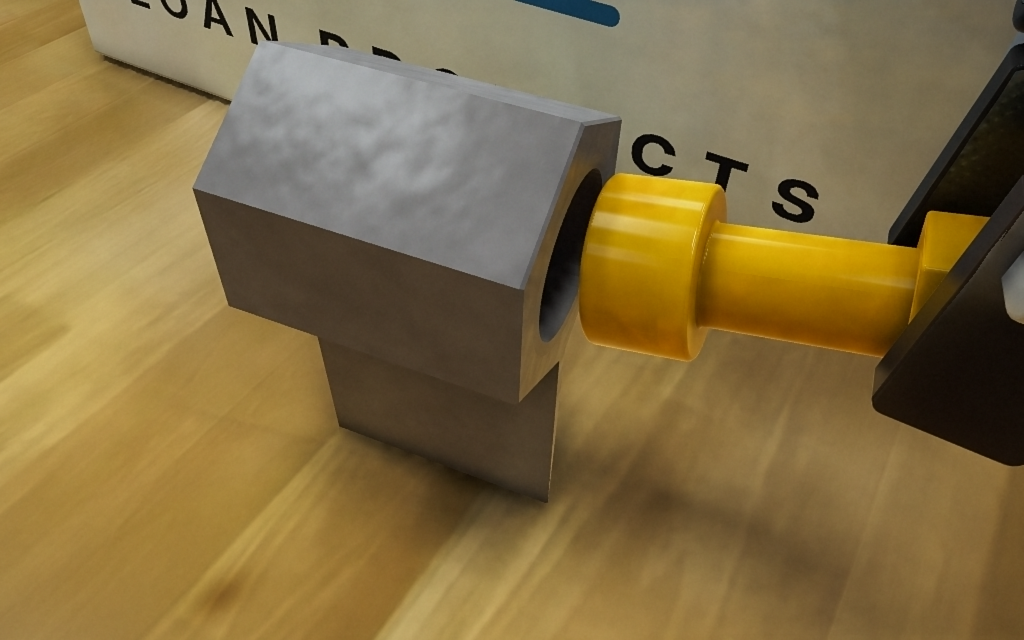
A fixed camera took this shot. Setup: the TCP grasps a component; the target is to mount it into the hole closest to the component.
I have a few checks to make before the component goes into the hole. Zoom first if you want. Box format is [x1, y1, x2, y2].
[440, 0, 1000, 560]
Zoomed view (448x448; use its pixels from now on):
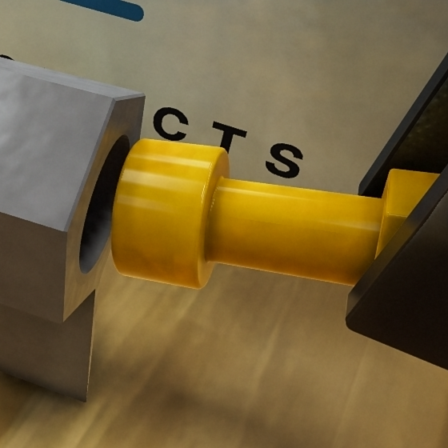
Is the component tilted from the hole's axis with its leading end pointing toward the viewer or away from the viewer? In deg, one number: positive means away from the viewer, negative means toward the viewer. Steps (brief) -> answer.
If it were straight, the component would be seen about 80° from end-on
It's seen about 74° from end-on
Its tail end leans 80 - 74 = 6° toward the viewer, so its leading end points away from the viewer
Answer: 6
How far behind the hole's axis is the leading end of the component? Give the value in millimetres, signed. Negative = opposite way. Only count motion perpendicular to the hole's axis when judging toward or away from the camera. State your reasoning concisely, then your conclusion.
Leading end at (132, 207), hole at (105, 205)
Gap along the axis ≈ 4.9 mm
Pushed straight in, it lands at (110, 200)
Its miss has a component of 3.4 px away from the viewer
Scale that way ≈ 0.96 px/mm
Offset = 3.4 / 0.96 = 3.5 mm
Answer: 3.5
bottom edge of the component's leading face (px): (120, 274)
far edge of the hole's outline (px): (118, 208)
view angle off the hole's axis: 78°
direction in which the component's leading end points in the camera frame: [-0.92, -0.17, 0.36]
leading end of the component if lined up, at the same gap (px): (128, 212)
